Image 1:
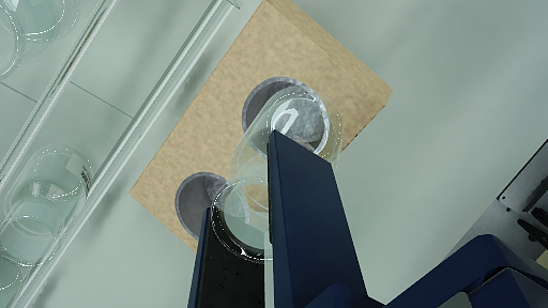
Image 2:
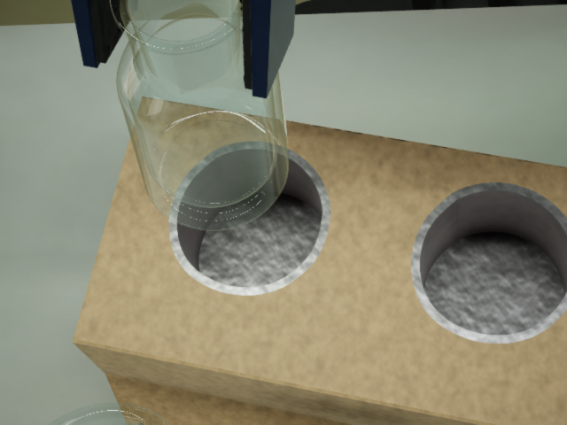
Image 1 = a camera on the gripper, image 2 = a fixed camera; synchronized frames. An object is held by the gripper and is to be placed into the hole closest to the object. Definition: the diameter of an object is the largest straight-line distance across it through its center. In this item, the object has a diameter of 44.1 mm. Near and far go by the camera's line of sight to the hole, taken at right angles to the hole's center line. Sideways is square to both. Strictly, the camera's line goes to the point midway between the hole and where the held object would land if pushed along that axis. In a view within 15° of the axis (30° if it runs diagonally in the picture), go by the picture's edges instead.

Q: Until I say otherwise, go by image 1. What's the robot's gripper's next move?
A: Tilt the object's back end 6° to the left and 7° toward the top of the picture, pivoting on its leading end. Shift the object 13.3 mm to the left and 2.7 mm toward the bottom of the picture. Then slide it straight in.
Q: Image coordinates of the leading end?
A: (301,126)
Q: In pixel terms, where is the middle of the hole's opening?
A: (284,122)
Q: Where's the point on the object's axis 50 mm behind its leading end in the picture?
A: (280,171)
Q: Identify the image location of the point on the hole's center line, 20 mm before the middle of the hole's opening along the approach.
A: (272,132)
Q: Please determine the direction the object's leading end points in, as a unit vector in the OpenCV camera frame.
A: [0.22, -0.43, 0.88]
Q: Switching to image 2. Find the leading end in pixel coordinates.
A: (216,169)
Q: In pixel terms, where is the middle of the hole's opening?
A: (248,217)
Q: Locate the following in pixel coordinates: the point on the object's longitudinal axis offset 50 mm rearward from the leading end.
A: (197,78)
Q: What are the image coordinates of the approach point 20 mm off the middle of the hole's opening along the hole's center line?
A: (238,195)
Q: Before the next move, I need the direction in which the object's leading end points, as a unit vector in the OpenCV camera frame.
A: [0.06, 0.46, 0.88]
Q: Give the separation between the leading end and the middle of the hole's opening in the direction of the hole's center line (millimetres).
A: 13.6 mm
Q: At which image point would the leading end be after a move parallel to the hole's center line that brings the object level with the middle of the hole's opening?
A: (223,185)
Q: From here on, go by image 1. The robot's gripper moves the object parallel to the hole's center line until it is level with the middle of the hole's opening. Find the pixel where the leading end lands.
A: (307,119)
